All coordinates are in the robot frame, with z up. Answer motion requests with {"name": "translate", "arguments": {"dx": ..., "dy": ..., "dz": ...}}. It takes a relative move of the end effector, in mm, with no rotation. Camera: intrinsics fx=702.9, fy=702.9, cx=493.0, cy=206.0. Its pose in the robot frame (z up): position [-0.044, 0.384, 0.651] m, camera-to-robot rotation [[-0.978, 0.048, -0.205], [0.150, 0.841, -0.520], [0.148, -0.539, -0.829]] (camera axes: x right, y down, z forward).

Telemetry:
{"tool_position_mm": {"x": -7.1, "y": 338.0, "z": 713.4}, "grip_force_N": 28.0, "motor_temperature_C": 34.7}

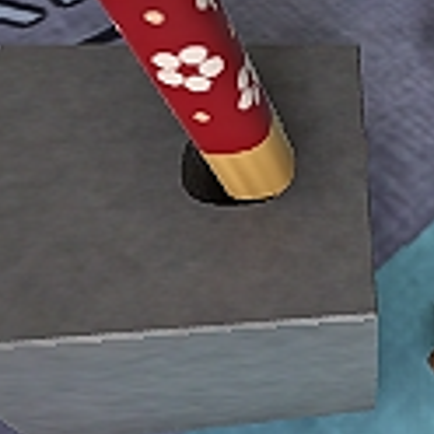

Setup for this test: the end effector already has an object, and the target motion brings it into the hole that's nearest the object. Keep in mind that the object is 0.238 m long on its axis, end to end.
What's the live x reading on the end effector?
-7.1
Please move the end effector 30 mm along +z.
{"name": "translate", "arguments": {"dx": 0.0, "dy": 0.0, "dz": 30.0}}
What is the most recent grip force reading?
28.0 N
